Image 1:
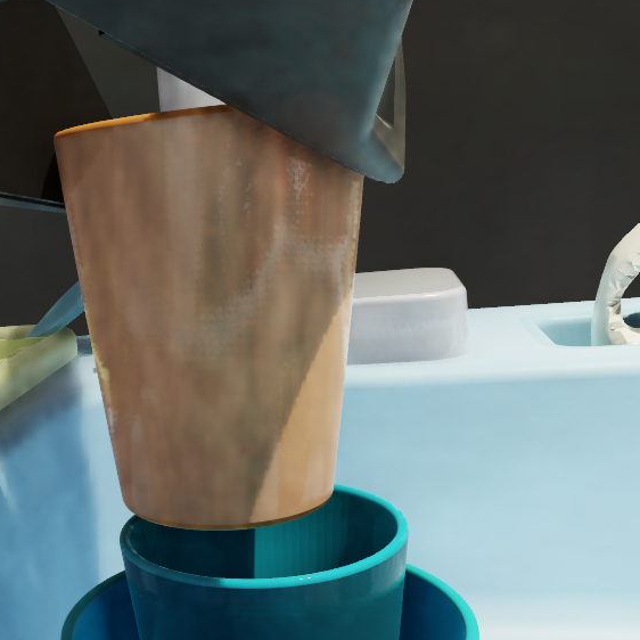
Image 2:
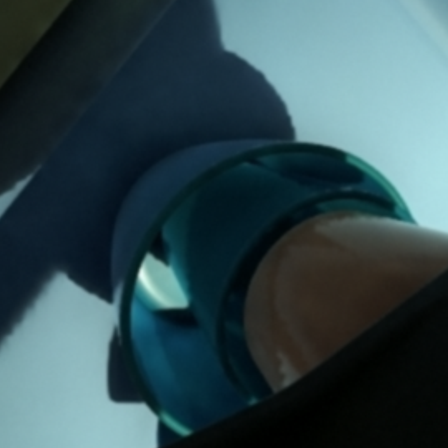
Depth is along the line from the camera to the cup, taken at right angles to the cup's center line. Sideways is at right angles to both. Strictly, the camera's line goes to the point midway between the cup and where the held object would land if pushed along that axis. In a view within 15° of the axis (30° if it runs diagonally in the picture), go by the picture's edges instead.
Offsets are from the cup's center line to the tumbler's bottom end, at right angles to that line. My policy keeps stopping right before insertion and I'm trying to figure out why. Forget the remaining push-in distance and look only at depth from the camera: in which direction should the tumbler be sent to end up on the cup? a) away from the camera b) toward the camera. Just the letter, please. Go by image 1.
b
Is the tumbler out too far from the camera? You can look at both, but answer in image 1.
Yes
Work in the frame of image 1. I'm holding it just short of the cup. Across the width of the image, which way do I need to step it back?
To the right.
